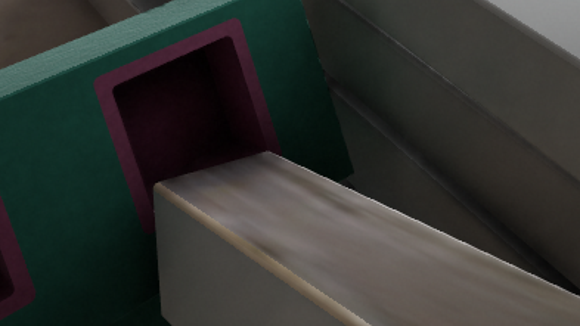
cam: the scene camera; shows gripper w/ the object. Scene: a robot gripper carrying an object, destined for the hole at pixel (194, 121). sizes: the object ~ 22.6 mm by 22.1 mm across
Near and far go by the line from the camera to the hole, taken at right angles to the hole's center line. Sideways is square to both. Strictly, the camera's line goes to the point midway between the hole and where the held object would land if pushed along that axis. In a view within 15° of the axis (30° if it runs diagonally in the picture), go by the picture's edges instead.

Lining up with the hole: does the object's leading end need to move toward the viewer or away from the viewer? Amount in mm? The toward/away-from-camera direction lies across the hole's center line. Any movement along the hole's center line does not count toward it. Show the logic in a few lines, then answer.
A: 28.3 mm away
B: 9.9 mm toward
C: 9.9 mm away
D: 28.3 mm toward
Leading end at [219, 231], hole at [194, 121]
Gap along the axis ≈ 7.7 mm
Pushed straight in, it lands at [200, 220]
Its miss has a component of 49.5 px away from the viewer
Scale that way ≈ 4.99 px/mm
Offset = 49.5 / 4.99 = 9.9 mm
=> B
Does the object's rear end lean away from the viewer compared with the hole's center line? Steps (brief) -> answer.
Leading end at [219, 231]
20 mm back along its center line: [277, 271]
If it were straight, that would be at [275, 263]
The difference has a component of 4.7 px away from the viewer
At about 5.45 px/mm, that's 4.7 / 5.45 = 0.9 mm
Its rear end leans asin(0.9 / 20) = 3° that way, so its leading end points toward the viewer
=> Yes
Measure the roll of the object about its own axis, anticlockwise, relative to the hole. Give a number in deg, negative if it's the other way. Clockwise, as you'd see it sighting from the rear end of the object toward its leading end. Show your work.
Across its leading end, its midline runs from [157, 251] to [275, 212]
Matched to the hole, that would run from [159, 266] to [273, 198]
So it's rolled about 13° clockwise
=> -13
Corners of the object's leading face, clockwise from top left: [152, 183], [271, 149], [279, 273], [161, 319]
